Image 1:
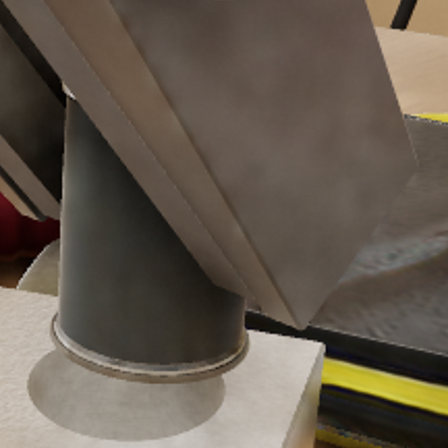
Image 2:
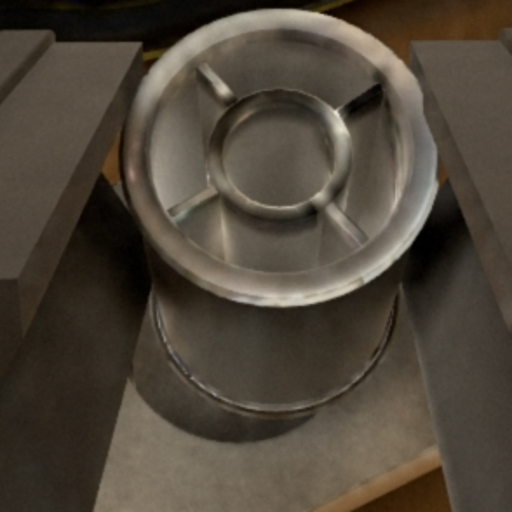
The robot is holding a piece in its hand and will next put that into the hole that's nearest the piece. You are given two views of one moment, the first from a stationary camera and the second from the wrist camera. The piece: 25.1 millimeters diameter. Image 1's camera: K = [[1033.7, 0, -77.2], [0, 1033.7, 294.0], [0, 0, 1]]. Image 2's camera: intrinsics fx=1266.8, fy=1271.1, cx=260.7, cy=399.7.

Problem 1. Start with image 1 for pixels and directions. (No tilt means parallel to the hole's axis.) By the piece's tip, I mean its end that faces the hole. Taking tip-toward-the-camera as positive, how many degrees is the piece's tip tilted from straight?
3 degrees
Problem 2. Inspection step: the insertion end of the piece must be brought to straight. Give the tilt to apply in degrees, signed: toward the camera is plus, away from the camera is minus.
-3°
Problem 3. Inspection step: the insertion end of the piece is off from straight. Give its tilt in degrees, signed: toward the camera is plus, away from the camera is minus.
3°
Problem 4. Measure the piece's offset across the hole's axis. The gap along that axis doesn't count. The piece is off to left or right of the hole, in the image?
Right
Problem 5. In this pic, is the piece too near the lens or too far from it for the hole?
Too near
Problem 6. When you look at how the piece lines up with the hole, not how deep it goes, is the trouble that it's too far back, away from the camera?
No
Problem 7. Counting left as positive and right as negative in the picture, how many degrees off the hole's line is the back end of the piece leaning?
-3°
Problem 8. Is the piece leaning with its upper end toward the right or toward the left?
Its upper end is leaning toward the right.
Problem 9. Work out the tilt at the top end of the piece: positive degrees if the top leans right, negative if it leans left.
+3°
